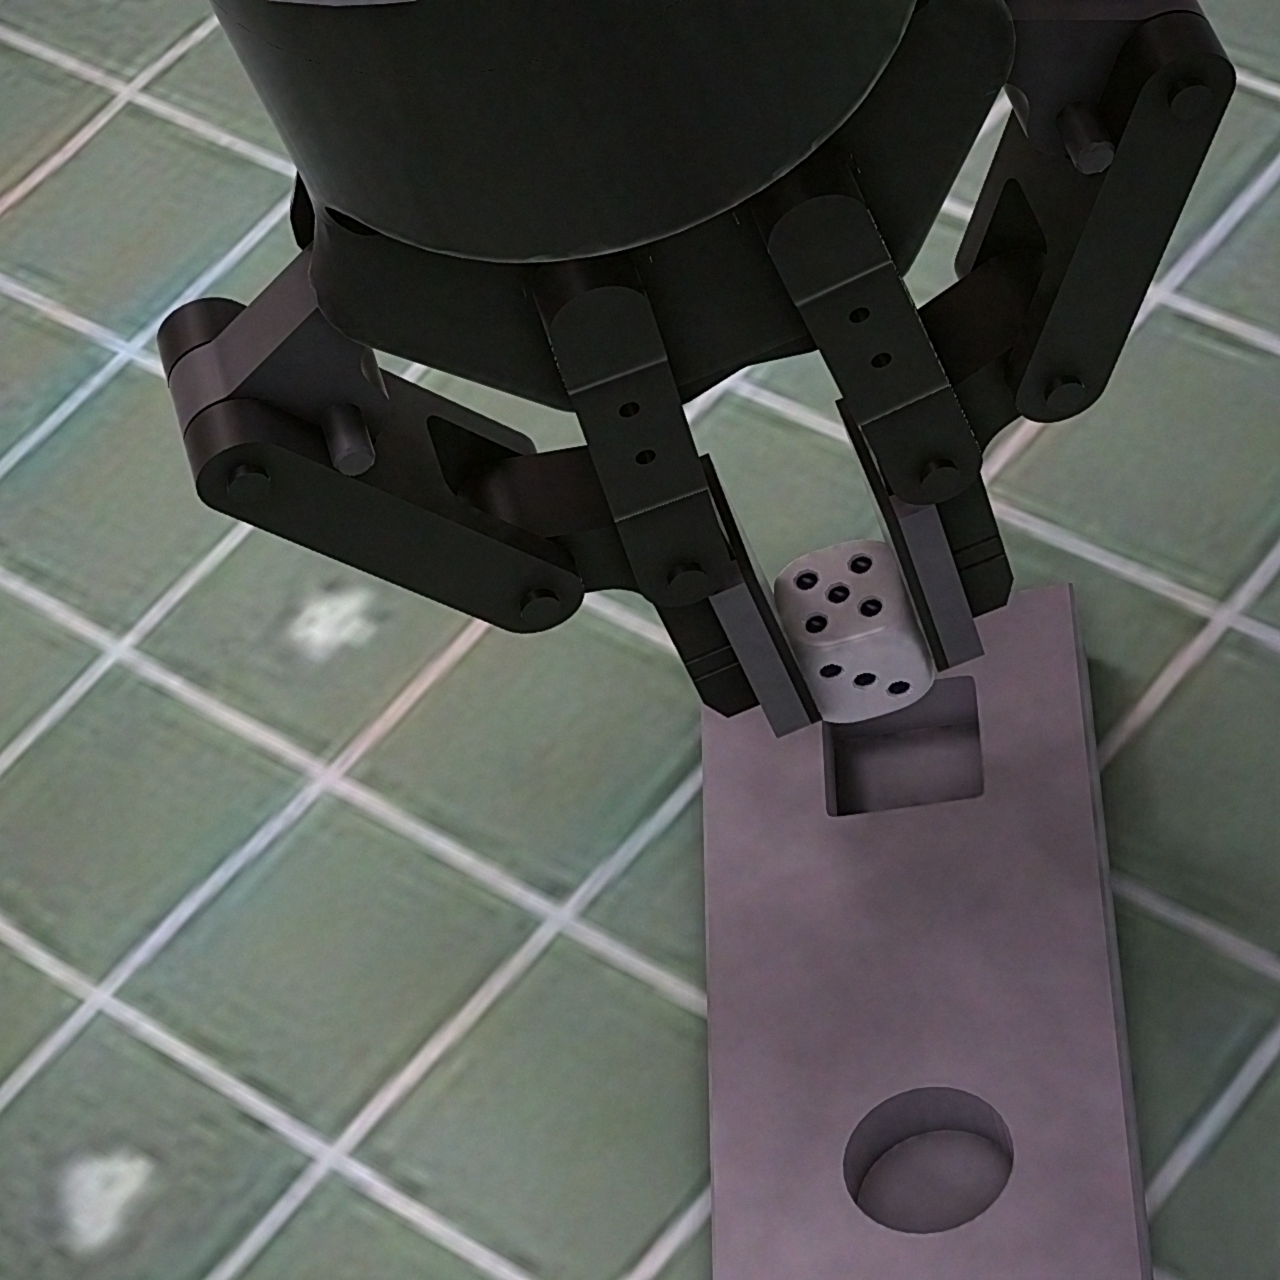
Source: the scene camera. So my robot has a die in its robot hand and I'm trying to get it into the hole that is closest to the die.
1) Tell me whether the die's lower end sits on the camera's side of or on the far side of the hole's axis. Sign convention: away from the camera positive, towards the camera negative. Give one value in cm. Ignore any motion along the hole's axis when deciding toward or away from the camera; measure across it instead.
-0.41

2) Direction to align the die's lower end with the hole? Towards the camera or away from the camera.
away

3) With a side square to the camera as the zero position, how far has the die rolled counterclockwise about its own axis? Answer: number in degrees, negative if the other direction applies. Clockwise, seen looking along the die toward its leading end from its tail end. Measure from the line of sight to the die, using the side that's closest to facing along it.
-8

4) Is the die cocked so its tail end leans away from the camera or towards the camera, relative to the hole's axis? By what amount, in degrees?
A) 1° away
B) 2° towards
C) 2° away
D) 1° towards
B

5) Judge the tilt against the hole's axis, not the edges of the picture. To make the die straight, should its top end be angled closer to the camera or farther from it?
It should be angled farther from the camera.

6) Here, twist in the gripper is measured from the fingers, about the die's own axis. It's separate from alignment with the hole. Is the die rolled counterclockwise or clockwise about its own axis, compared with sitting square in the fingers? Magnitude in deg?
7° clockwise

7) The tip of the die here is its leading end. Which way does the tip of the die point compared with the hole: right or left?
Right

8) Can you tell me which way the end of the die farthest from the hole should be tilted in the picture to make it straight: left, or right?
Right

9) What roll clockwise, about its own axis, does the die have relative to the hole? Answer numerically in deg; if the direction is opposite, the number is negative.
-7

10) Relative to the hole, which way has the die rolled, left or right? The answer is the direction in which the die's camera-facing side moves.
right

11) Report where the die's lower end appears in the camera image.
(869, 669)

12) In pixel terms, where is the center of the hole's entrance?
(901, 745)

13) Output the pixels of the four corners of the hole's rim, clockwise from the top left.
(820, 696), (974, 673), (985, 796), (826, 818)

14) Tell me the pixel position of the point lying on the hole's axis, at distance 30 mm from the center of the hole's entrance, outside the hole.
(865, 608)

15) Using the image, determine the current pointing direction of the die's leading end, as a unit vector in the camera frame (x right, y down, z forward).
[0.29, 0.58, 0.76]

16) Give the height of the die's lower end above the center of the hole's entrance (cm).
2.23

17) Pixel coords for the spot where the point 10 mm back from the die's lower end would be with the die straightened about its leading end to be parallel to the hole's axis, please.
(857, 621)

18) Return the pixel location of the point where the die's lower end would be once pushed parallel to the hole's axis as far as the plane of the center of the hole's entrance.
(896, 769)
